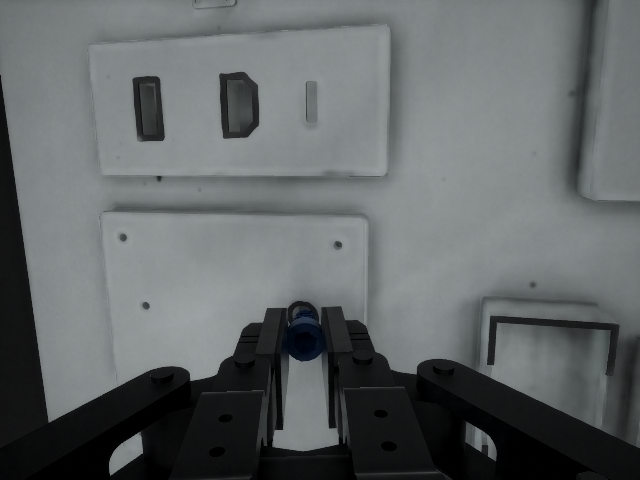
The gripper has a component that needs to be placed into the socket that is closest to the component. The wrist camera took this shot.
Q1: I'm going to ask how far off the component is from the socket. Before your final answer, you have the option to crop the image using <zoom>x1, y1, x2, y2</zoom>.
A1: <zoom>240, 290, 340, 390</zoom>
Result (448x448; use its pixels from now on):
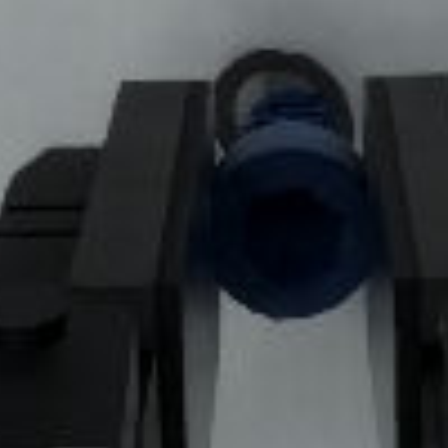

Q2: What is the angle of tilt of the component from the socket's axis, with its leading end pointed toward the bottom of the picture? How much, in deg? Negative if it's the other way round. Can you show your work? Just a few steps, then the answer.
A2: Leading end at (291, 133)
20 mm back along its center line: (290, 202)
If it were straight, that would be at (226, 228)
The difference has a component of 28.0 px toward the top of the picture
At about 12.35 px/mm, that's 28.0 / 12.35 = 2.3 mm
Its tail end leans asin(2.3 / 20) = 7° that way, so its leading end points toward the bottom of the picture
So: 7

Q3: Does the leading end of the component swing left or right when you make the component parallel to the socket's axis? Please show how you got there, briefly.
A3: Leading end at (291, 133)
20 mm back along its center line: (290, 202)
If it were straight, that would be at (226, 228)
The difference has a component of 62.7 px right
At about 12.77 px/mm, that's 62.7 / 12.77 = 4.9 mm
Its tail end leans asin(4.9 / 20) = 14° that way, so its leading end points left
So: right

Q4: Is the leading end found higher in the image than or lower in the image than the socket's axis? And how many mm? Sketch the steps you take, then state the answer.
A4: Leading end at (291, 133), socket at (281, 118)
Gap along the axis ≈ 3.9 mm
Pushed straight in, it lands at (302, 117)
Its miss has a component of 2.7 px toward the top of the picture
Scale that way ≈ 10.87 px/mm
Offset = 2.7 / 10.87 = 0.2 mm
So: 0.2 mm higher
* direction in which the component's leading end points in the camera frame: [-0.03, -0.09, 1.00]
